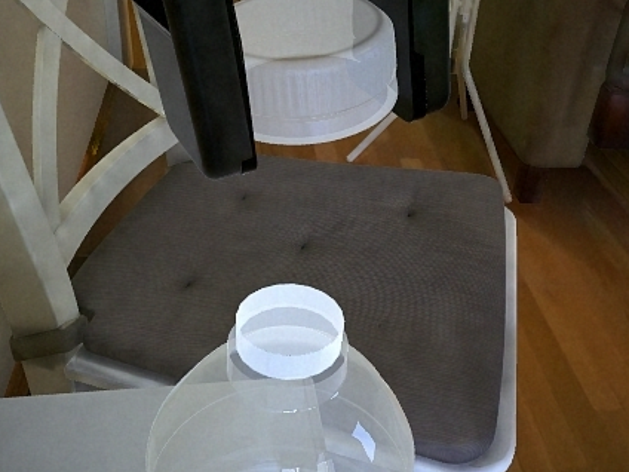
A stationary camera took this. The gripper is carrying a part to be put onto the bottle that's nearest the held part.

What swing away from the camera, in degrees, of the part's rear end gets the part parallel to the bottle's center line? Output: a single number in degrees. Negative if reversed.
5
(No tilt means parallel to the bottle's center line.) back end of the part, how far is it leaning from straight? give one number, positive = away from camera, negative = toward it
-5°
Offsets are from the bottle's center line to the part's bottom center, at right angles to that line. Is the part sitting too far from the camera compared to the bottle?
No
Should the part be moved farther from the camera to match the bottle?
Yes
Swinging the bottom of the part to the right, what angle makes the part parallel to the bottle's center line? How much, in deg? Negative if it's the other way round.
-8
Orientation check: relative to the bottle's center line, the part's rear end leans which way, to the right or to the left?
Left
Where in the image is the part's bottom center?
(304, 94)
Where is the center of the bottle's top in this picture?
(290, 317)
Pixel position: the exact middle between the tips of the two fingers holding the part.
(308, 119)
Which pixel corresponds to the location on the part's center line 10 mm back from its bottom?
(298, 31)
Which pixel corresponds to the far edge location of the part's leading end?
(306, 52)
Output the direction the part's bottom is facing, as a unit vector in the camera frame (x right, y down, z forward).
[0.03, 0.77, 0.64]
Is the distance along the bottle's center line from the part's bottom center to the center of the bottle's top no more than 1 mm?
No
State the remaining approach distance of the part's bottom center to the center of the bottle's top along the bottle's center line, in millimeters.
53 mm
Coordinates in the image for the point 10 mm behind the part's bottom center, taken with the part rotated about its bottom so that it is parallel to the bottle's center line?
(309, 29)
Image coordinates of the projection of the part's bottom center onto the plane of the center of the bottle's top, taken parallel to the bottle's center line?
(288, 353)
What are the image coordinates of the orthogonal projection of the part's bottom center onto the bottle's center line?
(306, 68)
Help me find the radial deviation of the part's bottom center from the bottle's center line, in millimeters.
10 mm
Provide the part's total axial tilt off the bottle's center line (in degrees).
10°
